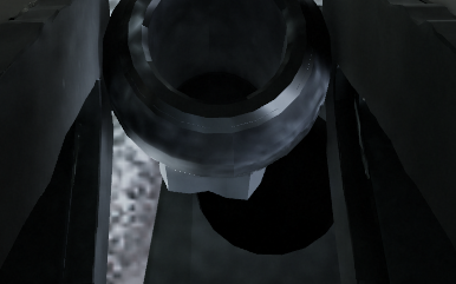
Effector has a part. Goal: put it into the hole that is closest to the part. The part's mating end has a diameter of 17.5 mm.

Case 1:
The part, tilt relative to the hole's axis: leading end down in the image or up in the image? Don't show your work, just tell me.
Down
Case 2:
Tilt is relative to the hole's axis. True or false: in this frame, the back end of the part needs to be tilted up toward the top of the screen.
False
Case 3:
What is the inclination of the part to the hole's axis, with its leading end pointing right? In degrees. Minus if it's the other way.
-0.5
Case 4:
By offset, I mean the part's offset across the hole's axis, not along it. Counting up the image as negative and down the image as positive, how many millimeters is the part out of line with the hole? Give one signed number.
-4.3 mm
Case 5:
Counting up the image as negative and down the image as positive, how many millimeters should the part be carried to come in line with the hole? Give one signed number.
+4.3 mm
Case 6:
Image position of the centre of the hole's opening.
[271, 175]
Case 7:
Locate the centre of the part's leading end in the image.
[216, 131]
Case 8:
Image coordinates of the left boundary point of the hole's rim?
[193, 175]
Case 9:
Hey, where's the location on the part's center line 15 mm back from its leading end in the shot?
[217, 85]
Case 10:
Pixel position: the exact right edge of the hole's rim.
[349, 175]
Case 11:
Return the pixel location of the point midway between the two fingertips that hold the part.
[215, 8]
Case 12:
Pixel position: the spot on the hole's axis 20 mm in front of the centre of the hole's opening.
[280, 155]
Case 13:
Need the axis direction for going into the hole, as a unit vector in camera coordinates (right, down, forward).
[-0.04, 0.25, 0.97]
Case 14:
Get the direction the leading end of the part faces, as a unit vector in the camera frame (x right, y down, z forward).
[-0.05, 0.42, 0.91]
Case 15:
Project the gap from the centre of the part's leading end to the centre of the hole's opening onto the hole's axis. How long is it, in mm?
Hard to tell when looking along the axis: roughly 1 to 15 mm. A look from the side would settle it.
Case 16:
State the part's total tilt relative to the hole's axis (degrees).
10.1
